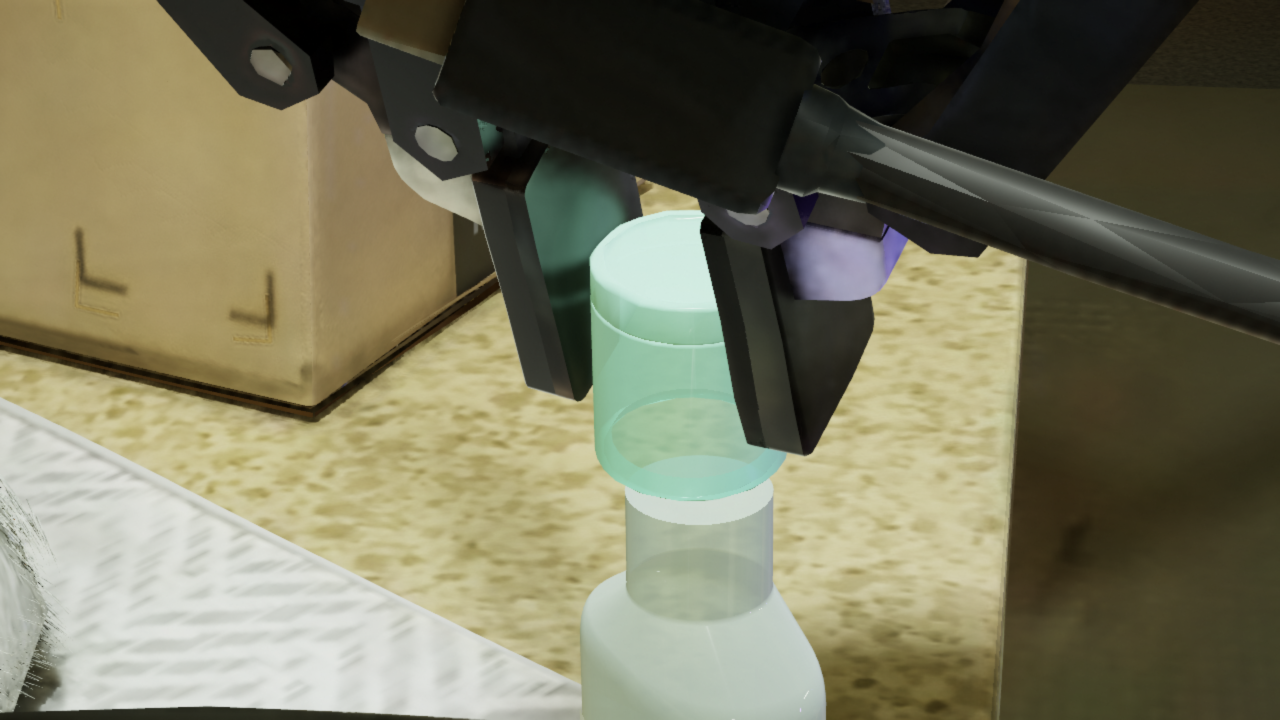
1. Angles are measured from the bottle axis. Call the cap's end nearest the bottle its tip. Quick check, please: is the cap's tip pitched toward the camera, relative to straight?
No
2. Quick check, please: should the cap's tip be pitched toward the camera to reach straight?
Yes
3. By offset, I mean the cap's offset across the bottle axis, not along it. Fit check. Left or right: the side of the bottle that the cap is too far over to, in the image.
Left
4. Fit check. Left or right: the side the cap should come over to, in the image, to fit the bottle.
Right
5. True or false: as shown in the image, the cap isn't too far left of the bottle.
False
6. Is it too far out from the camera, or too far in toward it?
Too far in toward the camera, 1.6 mm.
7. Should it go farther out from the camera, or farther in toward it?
Farther out from the camera, 1.6 mm.
